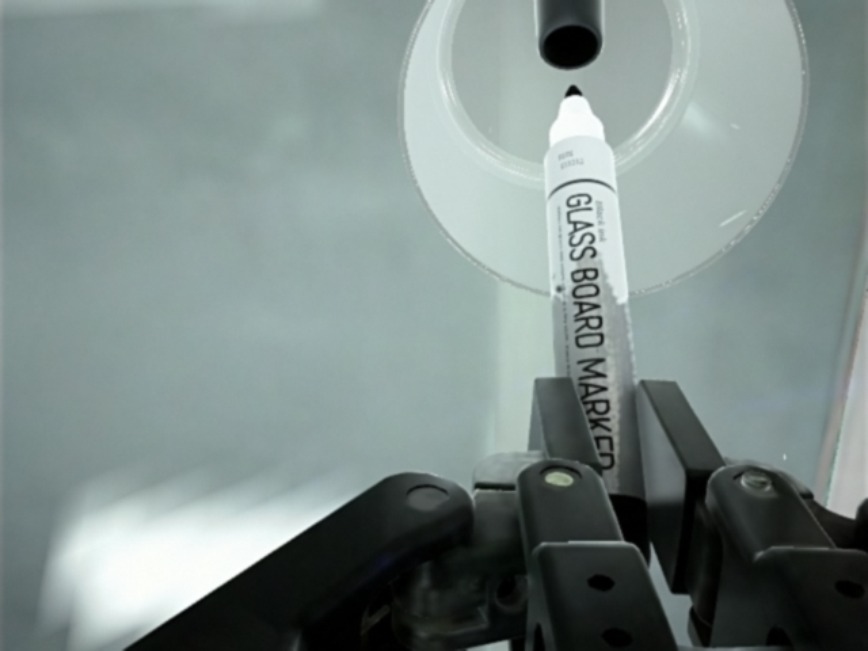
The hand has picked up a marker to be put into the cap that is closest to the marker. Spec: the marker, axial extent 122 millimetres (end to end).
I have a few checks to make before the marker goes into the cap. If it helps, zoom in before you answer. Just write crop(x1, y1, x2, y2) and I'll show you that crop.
crop(480, 0, 700, 220)
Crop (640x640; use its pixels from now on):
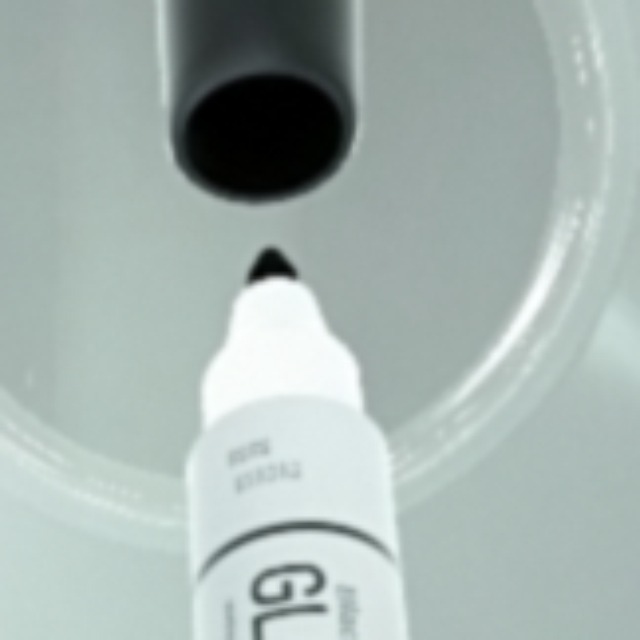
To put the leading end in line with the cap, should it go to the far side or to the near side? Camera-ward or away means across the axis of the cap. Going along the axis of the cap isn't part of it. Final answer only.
near side
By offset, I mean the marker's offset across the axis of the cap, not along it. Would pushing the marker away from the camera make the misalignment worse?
Yes
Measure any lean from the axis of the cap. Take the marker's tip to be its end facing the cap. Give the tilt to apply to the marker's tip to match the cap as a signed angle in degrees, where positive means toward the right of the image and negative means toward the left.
+2°
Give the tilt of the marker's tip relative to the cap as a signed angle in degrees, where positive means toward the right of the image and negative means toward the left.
-2°
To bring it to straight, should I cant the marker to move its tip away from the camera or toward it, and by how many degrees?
Tip toward the camera, 2°
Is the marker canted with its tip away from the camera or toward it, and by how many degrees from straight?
Tip away from the camera, 2°
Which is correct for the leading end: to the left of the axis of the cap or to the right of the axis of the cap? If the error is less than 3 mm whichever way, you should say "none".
none
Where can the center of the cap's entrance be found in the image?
(263, 136)
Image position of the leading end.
(270, 252)
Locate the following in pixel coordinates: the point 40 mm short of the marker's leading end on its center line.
(299, 619)
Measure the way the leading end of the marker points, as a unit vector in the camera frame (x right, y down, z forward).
[0.03, -0.84, 0.55]
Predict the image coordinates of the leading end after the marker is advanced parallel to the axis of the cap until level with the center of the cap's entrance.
(267, 173)
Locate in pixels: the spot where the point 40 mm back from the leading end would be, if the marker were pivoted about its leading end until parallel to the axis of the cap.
(283, 635)
